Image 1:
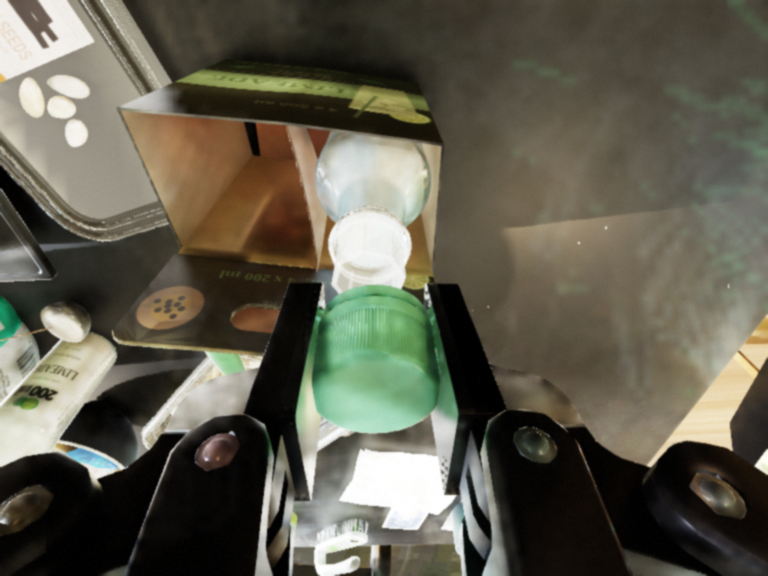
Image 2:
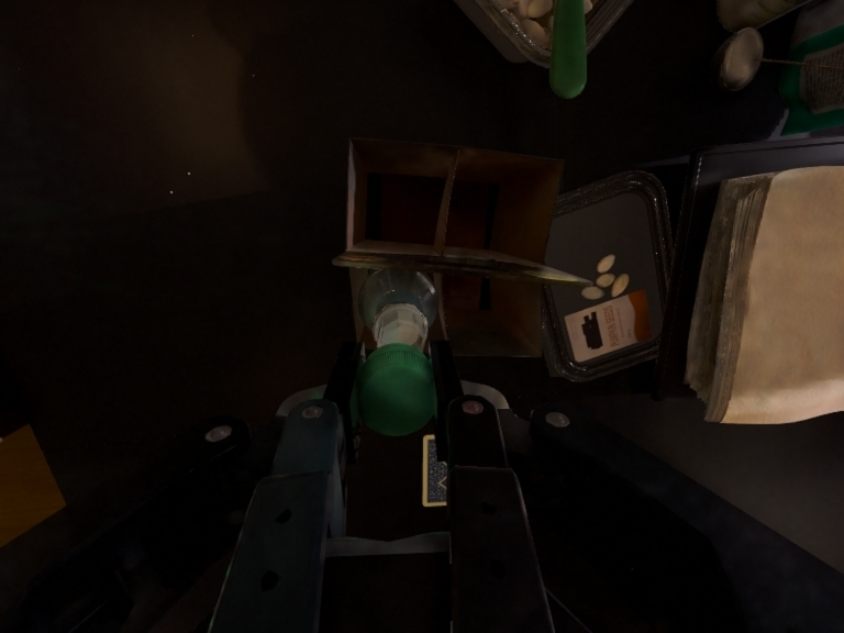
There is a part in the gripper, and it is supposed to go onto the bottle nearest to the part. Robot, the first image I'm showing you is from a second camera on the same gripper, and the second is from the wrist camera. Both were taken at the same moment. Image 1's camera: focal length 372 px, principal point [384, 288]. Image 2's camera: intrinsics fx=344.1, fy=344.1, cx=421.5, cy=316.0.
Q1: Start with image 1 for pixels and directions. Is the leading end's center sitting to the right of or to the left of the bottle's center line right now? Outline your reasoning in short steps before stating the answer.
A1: Leading end at [374, 327], bottle at [368, 280]
Gap along the axis ≈ 22.5 mm
Pushed straight on, it lands at [376, 269]
Its miss has a component of 7.5 px to the right
Scale that way ≈ 3.62 px/mm
Offset = 7.5 / 3.62 = 2.1 mm
Final answer: Right

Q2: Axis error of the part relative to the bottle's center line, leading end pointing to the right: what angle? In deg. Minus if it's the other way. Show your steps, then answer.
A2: Leading end at [374, 327]
10 mm back along its center line: [375, 361]
If it were straight, that would be at [374, 361]
The difference has a component of 1.2 px to the right
At about 4.9 px/mm, that's 1.2 / 4.9 = 0.2 mm
Its tail end leans asin(0.2 / 10) = 1° that way, so its leading end points to the left
Final answer: -1

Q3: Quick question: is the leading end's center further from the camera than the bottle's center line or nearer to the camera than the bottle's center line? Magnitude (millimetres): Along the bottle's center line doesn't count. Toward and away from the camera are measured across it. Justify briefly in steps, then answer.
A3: Image 1: leading end at [374, 327], bottle at [368, 280]
Image 2: leading end at [397, 375], bottle at [401, 342]
Let g be the gap along the axis, d the offset away from image 1's camera, and s the offset to the right in image 1
s ≈ 2.1 mm
In image 1 it looks 10.4 mm out along the axis: 0.6 g + 0.8 d - 0.01 s = 10.4
In image 2 it looks 11.5 mm out along the axis: 0.35 g - 0.94 d - 0.06 s = 11.5
Solving: g = 22.6 mm, d = -3.9 mm
Final answer: Nearer, 3.9 mm
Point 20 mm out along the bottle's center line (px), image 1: [365, 331]
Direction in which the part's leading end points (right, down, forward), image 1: [-0.03, -0.62, 0.79]
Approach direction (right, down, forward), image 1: [0.00, -0.62, 0.79]
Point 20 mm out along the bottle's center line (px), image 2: [402, 361]
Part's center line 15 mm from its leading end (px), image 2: [396, 396]
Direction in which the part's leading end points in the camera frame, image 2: [-0.06, -0.28, 0.96]
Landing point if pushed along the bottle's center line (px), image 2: [396, 351]

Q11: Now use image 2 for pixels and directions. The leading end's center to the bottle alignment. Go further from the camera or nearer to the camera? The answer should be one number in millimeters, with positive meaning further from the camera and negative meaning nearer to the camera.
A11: -3.9
